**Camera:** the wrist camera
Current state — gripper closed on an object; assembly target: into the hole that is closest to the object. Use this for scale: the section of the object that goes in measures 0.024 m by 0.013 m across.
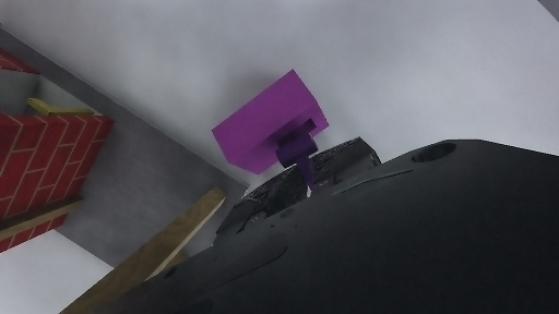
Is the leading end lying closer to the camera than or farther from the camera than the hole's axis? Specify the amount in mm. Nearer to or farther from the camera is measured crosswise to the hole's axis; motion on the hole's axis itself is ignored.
Closer, 6.7 mm

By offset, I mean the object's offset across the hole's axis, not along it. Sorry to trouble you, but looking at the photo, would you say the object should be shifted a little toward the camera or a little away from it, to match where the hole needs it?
away

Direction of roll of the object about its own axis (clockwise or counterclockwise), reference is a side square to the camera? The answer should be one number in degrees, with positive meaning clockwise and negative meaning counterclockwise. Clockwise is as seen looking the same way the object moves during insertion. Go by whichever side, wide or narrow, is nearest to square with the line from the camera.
-8

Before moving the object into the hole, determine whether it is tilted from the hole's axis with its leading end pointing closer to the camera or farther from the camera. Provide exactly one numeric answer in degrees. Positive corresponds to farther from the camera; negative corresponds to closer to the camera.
-18

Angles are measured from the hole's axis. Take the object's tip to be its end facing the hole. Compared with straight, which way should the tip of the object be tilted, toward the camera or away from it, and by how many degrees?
Away from the camera, 18°

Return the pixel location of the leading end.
(292, 141)

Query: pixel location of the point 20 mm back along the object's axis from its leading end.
(307, 169)

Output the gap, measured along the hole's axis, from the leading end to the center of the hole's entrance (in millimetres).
4.9 mm

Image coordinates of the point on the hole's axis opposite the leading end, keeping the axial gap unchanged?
(299, 141)

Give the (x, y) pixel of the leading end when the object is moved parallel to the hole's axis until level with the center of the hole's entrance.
(288, 135)
